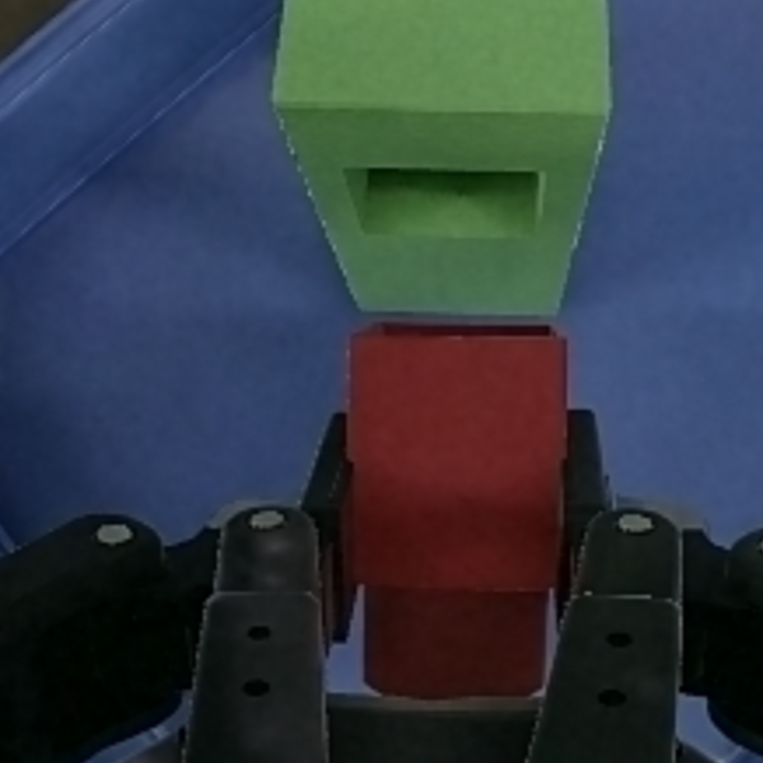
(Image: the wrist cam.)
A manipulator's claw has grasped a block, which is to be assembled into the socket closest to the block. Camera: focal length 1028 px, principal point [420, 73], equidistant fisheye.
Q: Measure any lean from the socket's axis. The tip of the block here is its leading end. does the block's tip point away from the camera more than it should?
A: no
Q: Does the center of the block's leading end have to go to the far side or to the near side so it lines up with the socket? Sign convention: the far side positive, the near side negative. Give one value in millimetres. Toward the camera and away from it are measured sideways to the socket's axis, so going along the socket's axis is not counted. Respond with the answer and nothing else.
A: 9.6
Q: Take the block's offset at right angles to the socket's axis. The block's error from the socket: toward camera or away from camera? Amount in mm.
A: Toward camera, 9.6 mm.
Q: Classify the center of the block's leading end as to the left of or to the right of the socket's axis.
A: Right
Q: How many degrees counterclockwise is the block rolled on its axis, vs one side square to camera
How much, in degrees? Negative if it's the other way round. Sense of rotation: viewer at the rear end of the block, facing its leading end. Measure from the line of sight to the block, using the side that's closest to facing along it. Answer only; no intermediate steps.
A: 3
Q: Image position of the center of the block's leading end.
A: [463, 329]
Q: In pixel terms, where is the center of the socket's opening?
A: [447, 205]
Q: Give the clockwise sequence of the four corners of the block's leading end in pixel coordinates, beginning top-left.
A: [347, 333], [376, 321], [559, 324], [569, 337]
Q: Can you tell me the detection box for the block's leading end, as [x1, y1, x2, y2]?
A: [347, 321, 569, 337]
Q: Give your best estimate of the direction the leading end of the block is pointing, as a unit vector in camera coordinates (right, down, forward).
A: [0.02, -0.98, 0.18]
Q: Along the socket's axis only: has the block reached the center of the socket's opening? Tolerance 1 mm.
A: No
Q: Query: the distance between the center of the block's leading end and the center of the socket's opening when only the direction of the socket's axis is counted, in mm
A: 24.4
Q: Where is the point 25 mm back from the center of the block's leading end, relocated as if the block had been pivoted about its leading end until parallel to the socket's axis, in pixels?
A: [456, 487]
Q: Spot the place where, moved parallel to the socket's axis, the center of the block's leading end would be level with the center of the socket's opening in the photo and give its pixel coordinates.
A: [468, 186]
